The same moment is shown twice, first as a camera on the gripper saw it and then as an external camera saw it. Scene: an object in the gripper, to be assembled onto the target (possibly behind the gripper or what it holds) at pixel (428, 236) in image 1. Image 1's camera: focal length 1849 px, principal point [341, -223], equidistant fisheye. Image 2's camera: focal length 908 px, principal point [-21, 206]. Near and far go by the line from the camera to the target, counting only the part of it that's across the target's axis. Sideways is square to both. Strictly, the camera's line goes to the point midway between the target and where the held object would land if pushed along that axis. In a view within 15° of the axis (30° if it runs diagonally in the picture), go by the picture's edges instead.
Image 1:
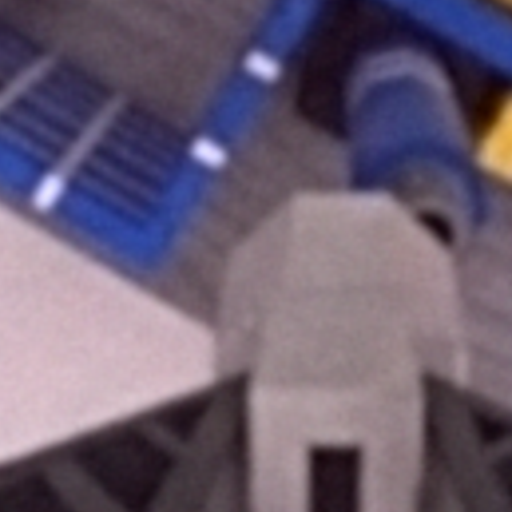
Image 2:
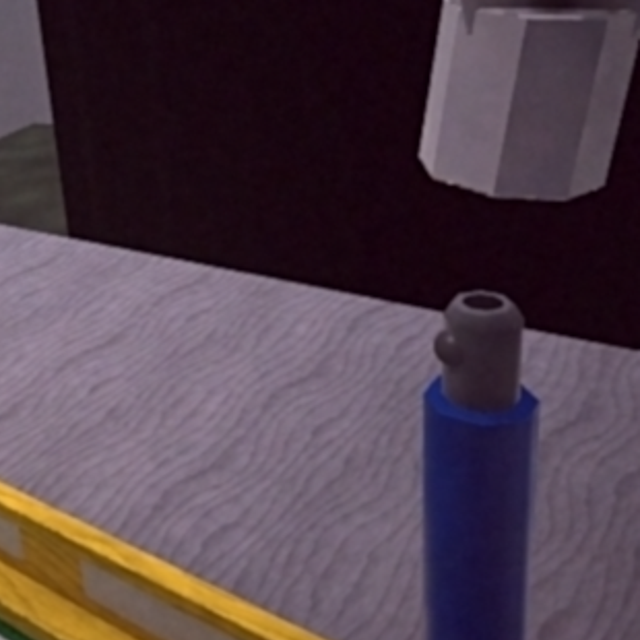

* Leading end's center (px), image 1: [340, 295]
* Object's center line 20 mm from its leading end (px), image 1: [337, 413]
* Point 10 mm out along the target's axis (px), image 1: [434, 264]
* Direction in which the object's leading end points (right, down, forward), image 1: [0.01, -0.11, 0.99]
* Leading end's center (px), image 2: [506, 172]
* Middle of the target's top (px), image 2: [483, 302]
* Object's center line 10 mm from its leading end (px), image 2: [524, 80]
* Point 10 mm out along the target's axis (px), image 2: [485, 225]
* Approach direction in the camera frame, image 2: [0.16, 0.93, 0.33]
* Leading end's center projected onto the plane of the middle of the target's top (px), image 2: [500, 331]
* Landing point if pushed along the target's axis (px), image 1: [340, 238]
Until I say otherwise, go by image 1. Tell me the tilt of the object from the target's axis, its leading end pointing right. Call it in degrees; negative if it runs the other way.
+1
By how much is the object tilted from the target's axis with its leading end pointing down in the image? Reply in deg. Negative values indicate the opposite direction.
-8
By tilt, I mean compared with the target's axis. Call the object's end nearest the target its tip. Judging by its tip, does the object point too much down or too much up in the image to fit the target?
up
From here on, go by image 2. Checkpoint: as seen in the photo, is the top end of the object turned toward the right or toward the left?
right
